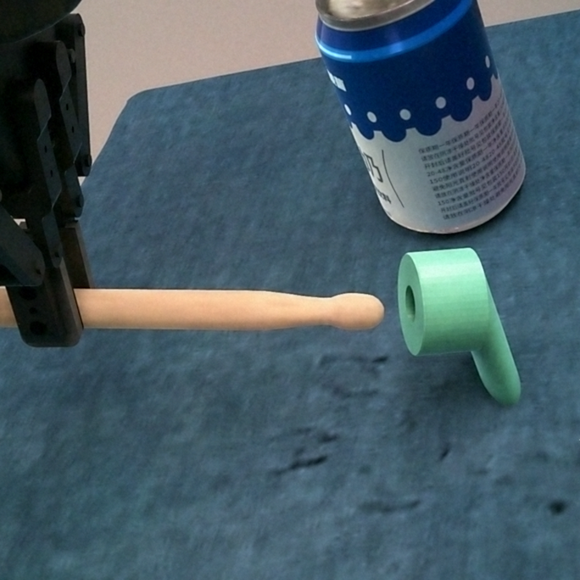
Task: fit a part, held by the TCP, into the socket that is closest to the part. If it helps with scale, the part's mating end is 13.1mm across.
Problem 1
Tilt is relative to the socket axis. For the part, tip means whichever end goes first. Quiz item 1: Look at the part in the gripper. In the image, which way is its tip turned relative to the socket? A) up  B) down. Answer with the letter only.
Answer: B
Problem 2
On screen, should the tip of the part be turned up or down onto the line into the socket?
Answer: up
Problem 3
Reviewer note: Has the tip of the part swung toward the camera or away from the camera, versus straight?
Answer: The tip has swung 15° toward the camera.
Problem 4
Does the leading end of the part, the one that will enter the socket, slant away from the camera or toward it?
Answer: toward
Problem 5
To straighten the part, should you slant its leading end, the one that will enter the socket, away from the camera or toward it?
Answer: away
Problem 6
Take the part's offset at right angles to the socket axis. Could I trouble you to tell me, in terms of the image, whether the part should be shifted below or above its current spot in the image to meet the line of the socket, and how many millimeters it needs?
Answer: Above, 1.8 mm
